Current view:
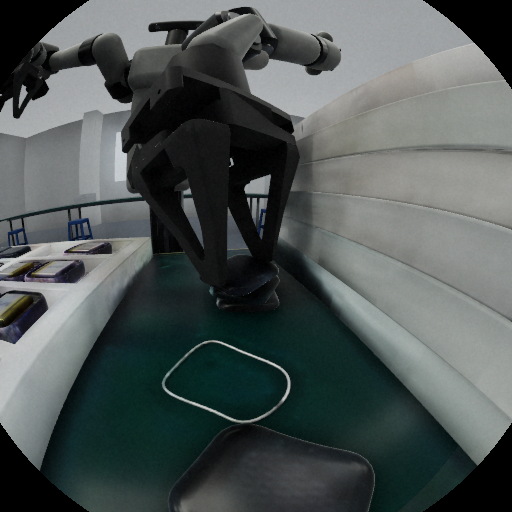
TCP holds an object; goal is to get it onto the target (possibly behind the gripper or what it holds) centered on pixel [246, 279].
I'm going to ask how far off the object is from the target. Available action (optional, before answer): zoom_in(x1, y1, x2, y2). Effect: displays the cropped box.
zoom_in(150, 220, 290, 360)
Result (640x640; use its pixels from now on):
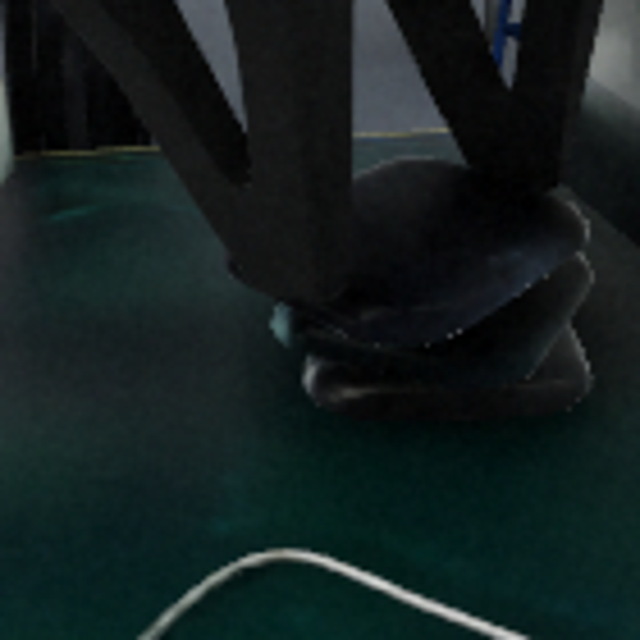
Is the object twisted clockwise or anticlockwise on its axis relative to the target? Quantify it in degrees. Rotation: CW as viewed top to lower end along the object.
clockwise, 15°
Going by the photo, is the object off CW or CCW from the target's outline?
It's off 15° CW.
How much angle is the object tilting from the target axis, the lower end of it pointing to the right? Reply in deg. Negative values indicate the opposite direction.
0
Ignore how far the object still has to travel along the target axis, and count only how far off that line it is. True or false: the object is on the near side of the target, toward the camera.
True
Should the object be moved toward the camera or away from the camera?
away from the camera
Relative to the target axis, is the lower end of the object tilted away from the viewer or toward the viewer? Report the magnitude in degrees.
away, 4°
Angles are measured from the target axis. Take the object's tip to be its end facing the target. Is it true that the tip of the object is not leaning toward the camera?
Yes
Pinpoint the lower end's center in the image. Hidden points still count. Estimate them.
[411, 243]
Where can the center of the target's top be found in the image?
[441, 273]
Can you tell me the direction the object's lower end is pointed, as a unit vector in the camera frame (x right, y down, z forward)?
[-0.04, 0.92, 0.38]
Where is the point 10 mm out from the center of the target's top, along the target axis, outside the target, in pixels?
[443, 208]
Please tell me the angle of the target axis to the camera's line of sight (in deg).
66°
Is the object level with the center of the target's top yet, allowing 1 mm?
no
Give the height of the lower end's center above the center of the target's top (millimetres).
6 mm
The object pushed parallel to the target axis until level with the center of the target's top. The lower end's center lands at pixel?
[411, 285]
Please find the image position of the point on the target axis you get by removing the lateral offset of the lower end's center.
[442, 232]
